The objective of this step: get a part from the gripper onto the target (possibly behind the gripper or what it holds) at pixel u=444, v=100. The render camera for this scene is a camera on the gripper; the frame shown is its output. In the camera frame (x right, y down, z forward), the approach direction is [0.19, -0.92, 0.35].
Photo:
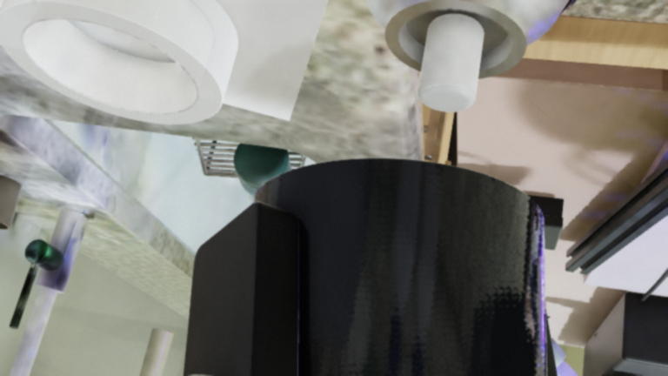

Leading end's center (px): (394, 221)
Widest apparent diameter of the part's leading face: 292 px
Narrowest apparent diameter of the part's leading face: 107 px
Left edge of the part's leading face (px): (253, 211)
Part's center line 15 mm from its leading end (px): (389, 302)
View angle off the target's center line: 61 deg
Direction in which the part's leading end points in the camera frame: [0.09, -0.91, 0.40]
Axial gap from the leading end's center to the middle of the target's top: 30.6 mm
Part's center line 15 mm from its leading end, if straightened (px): (380, 302)
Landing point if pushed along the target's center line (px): (419, 76)
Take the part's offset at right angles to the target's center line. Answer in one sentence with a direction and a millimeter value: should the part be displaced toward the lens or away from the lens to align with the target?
It should be displaced 8.1 mm away from the lens.
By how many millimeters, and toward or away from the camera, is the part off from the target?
8.1 mm toward the camera.
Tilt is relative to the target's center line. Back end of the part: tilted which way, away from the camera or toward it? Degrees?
Toward the camera, 3°
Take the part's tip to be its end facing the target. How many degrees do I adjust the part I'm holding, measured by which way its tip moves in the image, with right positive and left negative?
6°
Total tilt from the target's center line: 7 deg
